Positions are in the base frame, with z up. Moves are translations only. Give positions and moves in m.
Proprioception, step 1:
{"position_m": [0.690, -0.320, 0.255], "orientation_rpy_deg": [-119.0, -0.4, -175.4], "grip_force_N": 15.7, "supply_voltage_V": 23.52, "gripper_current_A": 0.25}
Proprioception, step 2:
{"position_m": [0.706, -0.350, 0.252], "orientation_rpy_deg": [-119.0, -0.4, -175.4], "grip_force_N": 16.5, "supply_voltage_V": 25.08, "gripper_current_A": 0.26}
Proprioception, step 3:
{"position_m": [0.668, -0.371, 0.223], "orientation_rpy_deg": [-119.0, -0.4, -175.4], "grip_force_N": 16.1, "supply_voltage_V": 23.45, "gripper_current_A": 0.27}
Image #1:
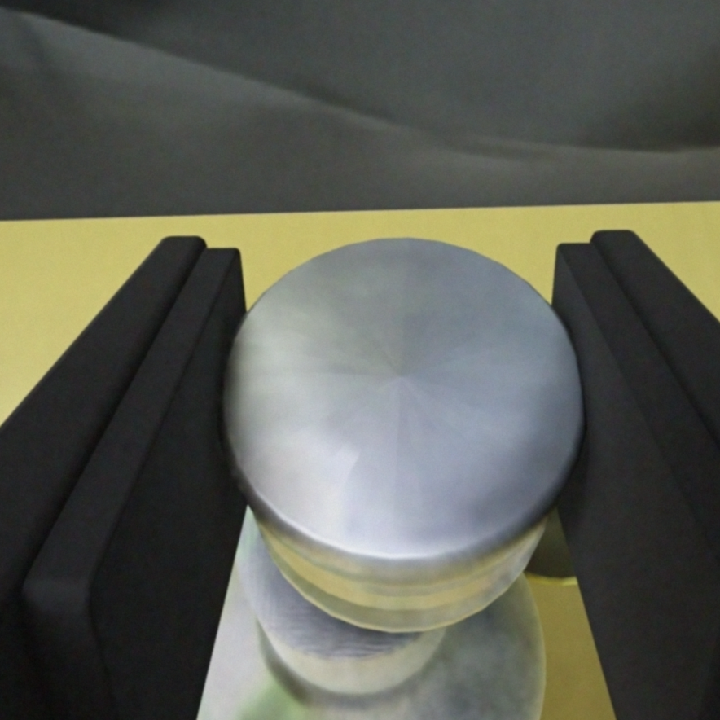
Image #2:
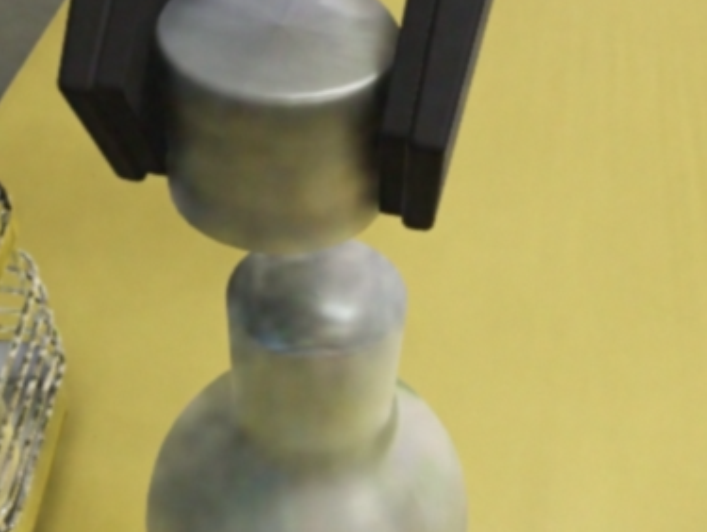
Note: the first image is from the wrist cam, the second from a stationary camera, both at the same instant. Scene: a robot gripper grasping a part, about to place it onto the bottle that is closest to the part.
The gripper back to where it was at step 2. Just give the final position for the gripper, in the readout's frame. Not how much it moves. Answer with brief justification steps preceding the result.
Now at [0.668, -0.371, 0.223]
Move by [0.038, 0.021, 0.029]
x: 0.668 + 0.038 = 0.706
y: -0.371 + 0.021 = -0.350
z: 0.223 + 0.029 = 0.252
Final answer: [0.706, -0.350, 0.252]
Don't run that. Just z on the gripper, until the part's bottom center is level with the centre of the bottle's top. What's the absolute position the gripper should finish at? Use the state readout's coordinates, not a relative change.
[0.668, -0.371, 0.205]
